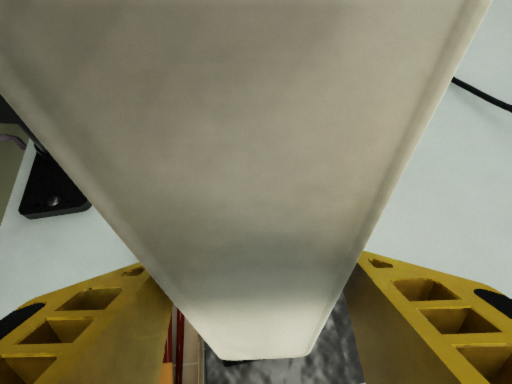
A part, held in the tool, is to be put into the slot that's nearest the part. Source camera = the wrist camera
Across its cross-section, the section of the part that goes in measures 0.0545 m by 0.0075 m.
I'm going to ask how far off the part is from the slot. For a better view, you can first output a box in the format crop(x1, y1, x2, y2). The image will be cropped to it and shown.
crop(130, 84, 430, 384)
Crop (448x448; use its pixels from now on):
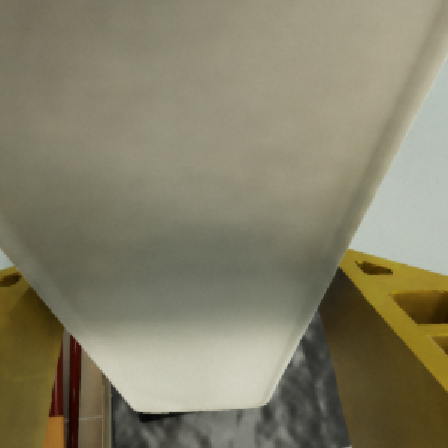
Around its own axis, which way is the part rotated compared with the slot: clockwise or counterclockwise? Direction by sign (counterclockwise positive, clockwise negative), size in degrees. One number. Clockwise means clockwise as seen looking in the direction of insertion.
-7
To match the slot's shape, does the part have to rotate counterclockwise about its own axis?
yes
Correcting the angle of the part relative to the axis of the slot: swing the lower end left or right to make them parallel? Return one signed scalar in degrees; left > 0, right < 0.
1
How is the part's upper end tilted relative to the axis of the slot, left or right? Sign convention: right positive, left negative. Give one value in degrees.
-1
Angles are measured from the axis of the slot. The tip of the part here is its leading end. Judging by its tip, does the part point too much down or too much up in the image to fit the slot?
down
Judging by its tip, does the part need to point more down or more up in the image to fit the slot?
up
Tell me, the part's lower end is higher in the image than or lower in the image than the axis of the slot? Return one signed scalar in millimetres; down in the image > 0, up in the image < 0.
3
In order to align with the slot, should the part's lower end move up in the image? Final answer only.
yes
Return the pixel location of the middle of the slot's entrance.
(199, 399)
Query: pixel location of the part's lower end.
(200, 401)
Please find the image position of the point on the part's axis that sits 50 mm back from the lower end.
(196, 372)
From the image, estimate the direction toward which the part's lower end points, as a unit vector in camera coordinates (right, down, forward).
[0.05, 0.62, 0.79]
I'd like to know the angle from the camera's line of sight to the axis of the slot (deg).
5 degrees
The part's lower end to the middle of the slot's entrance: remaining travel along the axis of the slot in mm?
Hard to tell from nearly end-on: probably 17 to 41 mm. A look from the side would settle it.
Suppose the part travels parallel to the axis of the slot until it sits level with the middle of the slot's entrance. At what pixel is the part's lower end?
(200, 405)
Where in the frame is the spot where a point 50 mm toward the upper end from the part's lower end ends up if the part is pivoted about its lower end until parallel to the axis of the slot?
(199, 386)
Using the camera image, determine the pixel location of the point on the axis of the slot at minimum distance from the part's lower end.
(198, 393)
